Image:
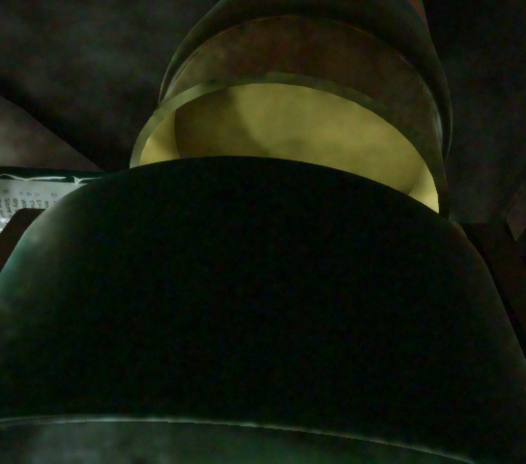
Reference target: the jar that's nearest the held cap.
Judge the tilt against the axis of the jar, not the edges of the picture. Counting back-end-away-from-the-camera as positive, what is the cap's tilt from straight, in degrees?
-4 degrees
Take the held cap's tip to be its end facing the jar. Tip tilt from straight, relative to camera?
4° away from the camera.
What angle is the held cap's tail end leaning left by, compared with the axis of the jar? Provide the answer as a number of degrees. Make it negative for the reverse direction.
-8
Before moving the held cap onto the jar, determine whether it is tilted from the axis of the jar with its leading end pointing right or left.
left
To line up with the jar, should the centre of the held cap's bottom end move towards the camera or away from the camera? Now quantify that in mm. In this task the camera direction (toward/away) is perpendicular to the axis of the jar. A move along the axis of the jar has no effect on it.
0.6 mm away
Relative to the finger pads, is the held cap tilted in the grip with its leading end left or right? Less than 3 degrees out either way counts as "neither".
neither
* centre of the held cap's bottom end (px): (247, 342)
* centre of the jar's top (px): (277, 222)
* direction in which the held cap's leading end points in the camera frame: [0.06, -0.71, 0.70]
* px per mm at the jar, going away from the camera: 3.4
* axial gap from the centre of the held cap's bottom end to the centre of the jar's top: 26.6 mm
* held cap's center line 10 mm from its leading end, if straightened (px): (231, 409)
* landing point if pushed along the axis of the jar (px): (276, 219)
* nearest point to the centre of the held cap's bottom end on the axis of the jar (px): (249, 344)
